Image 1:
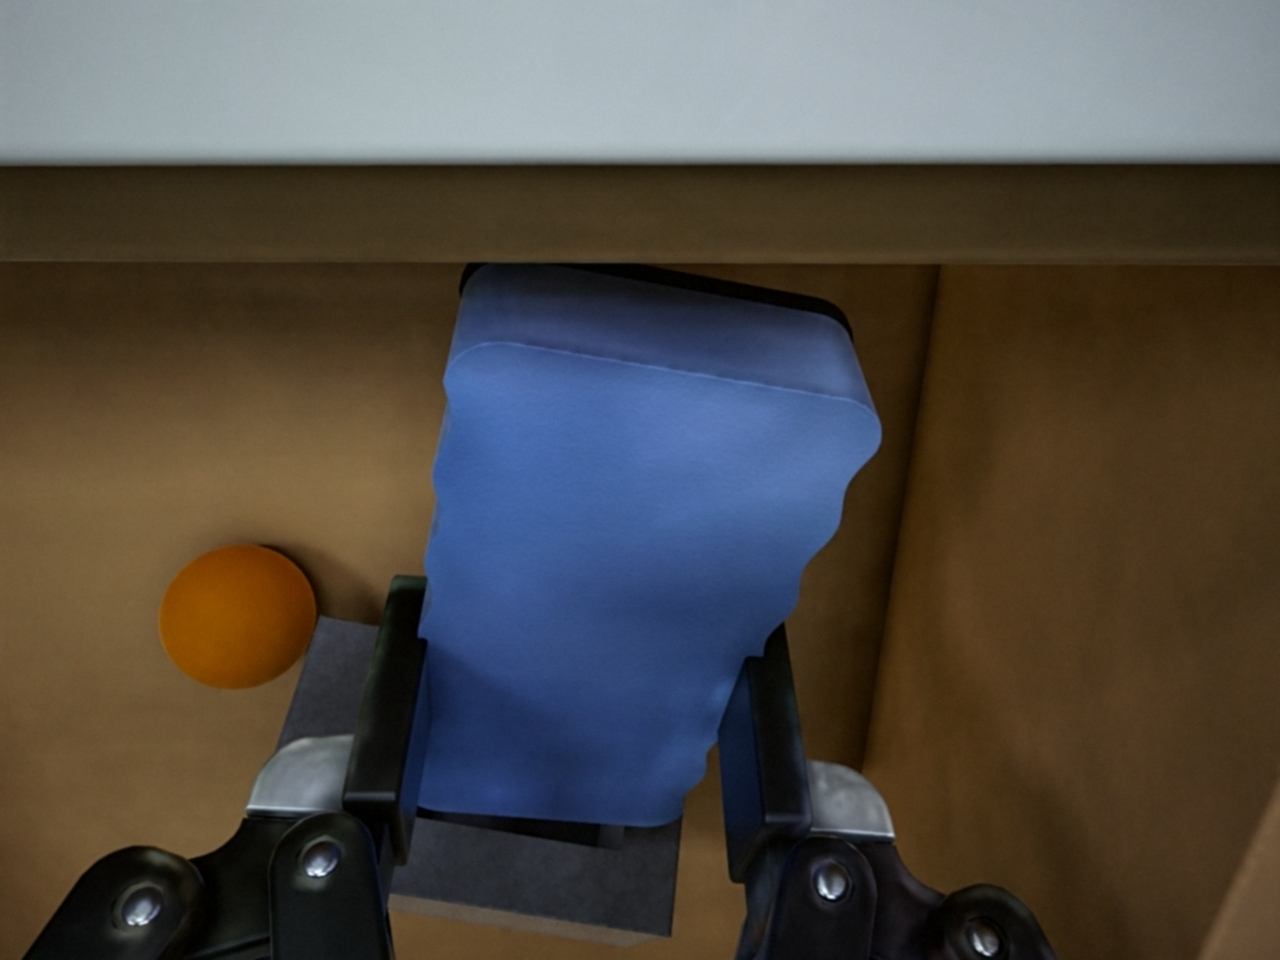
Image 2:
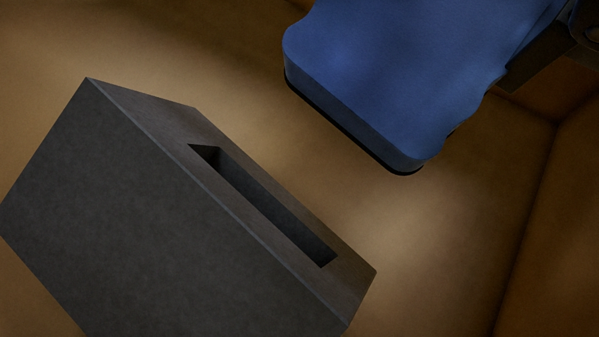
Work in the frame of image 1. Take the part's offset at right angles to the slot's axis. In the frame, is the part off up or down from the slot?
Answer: down
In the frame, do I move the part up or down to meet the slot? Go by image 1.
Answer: up
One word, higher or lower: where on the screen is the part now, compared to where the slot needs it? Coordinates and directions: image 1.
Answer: lower
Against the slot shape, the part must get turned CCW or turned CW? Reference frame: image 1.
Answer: CW
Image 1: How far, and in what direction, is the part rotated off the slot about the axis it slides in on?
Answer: 5 degrees counterclockwise
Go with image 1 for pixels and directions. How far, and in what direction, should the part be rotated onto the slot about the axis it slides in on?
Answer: 5 degrees clockwise
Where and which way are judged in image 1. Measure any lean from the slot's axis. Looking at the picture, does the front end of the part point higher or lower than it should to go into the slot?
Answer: lower
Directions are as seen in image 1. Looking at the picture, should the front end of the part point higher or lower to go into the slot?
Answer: higher
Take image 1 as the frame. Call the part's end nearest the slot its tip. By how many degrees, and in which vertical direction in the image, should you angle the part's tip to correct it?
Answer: 17° up
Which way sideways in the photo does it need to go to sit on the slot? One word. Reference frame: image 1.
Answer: left
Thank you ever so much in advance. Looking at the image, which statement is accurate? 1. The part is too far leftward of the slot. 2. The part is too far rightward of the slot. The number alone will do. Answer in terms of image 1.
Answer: 2
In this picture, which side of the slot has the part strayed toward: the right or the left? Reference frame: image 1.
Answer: It has strayed toward the right.
